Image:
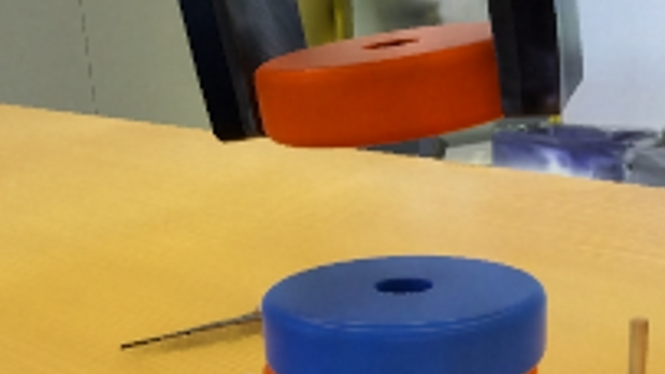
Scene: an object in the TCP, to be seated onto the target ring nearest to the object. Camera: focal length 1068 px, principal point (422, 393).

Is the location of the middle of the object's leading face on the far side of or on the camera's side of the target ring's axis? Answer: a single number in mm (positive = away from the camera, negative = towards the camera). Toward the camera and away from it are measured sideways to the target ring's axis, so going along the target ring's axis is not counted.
13.4
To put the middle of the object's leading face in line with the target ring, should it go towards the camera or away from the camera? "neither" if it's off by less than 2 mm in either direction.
Towards
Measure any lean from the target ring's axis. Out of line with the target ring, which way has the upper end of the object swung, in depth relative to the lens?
Toward the lens
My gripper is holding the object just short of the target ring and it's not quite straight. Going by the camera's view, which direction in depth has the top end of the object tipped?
Toward the camera
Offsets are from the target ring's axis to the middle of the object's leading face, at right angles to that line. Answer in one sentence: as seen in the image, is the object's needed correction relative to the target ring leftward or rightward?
Its needed correction is leftward.
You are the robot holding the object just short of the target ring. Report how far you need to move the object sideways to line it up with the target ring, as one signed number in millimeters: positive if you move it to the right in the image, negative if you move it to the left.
-0.8 mm
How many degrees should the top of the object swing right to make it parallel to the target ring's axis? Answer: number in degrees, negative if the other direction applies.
6.6
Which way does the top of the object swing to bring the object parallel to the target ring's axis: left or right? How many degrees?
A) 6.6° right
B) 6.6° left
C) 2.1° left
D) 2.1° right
A
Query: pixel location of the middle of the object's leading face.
(402, 118)
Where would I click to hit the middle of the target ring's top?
(403, 284)
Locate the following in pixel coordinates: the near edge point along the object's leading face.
(405, 143)
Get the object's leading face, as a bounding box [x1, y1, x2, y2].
[267, 90, 539, 152]
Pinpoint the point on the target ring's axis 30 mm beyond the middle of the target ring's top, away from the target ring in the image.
(393, 44)
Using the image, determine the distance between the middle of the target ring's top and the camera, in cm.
14.1 cm
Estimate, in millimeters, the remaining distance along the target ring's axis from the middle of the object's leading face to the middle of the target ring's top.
19.8 mm
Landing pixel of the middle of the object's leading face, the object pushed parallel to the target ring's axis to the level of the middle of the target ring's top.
(408, 260)
